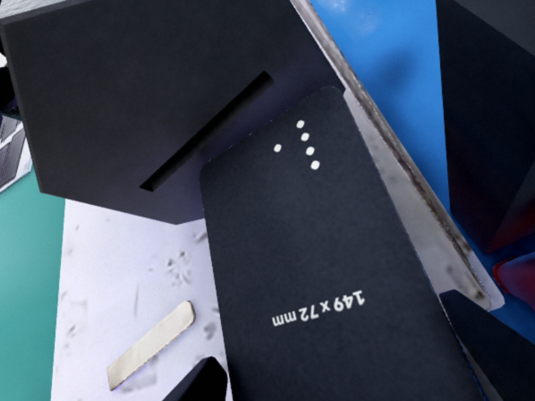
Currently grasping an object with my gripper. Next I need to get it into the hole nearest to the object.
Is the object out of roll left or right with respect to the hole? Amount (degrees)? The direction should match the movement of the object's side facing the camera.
0°
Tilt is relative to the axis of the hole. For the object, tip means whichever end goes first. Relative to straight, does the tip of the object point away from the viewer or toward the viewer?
toward
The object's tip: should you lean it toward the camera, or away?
away
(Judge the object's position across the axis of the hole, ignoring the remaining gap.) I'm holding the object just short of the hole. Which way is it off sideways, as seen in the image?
Right.
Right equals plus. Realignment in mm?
-23.4 mm
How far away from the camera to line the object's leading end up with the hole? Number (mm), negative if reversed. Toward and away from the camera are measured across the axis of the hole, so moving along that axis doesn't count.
0.1
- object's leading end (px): [258, 129]
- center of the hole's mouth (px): [201, 138]
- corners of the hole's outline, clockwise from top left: [138, 187], [264, 69], [275, 81], [152, 192]
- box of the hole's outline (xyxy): [138, 69, 275, 192]
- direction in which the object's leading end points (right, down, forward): [-0.24, -0.87, 0.43]
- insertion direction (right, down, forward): [-0.34, -0.79, 0.51]
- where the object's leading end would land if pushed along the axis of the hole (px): [253, 118]
